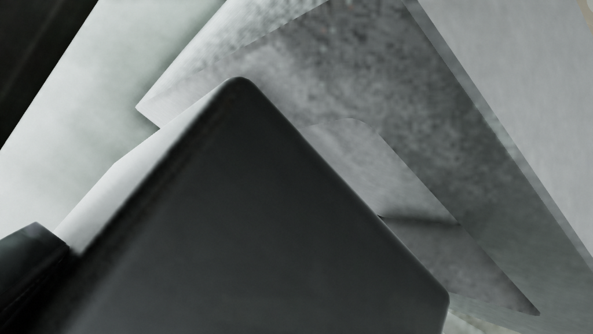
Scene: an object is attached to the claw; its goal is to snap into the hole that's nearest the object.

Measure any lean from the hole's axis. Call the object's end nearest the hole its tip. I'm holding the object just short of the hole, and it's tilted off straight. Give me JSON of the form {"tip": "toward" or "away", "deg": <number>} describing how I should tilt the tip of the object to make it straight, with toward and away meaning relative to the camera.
{"tip": "toward", "deg": 12}
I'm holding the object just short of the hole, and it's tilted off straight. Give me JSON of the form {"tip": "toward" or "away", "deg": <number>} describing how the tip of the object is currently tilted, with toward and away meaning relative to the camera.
{"tip": "away", "deg": 12}
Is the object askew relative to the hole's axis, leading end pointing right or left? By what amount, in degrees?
left, 4 degrees
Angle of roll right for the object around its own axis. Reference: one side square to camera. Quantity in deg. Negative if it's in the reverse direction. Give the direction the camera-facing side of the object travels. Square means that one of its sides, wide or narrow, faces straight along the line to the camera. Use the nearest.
+30
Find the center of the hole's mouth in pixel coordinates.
(355, 221)
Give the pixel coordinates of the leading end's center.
(270, 216)
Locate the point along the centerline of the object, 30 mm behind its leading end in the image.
(213, 322)
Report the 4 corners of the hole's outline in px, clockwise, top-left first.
(200, 141), (363, 117), (551, 324), (351, 263)
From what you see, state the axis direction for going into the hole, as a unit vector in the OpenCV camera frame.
[0.50, -0.80, 0.33]
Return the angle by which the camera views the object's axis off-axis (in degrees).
66 degrees
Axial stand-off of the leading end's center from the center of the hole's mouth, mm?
11 mm
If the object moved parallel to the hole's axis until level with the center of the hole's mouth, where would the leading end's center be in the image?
(292, 182)
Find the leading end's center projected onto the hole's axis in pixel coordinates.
(335, 257)
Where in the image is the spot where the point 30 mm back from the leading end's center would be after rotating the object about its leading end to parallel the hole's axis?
(206, 320)
